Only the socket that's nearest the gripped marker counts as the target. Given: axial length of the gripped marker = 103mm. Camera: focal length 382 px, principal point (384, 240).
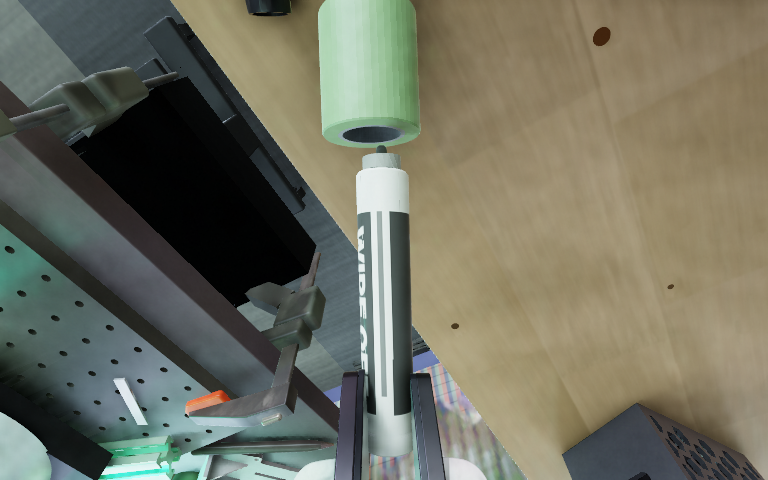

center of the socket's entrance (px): (371, 135)
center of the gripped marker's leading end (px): (381, 145)
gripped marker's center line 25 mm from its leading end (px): (383, 218)
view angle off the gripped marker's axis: 75°
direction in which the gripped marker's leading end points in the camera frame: [-0.02, -1.00, 0.03]
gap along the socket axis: 0.0047 m
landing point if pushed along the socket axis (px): (380, 131)
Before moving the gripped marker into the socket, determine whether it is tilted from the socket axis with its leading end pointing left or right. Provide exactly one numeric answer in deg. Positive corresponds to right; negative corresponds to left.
1
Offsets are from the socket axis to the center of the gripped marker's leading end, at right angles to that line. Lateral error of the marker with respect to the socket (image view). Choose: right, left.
Right
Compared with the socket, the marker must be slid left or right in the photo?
Left
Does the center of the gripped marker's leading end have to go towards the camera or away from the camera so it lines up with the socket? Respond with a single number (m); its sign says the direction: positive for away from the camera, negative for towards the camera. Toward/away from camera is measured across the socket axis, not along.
0.0040
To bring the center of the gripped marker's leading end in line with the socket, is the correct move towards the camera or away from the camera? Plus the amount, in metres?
0.0040 m away
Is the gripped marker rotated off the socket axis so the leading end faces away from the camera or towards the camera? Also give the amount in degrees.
0°
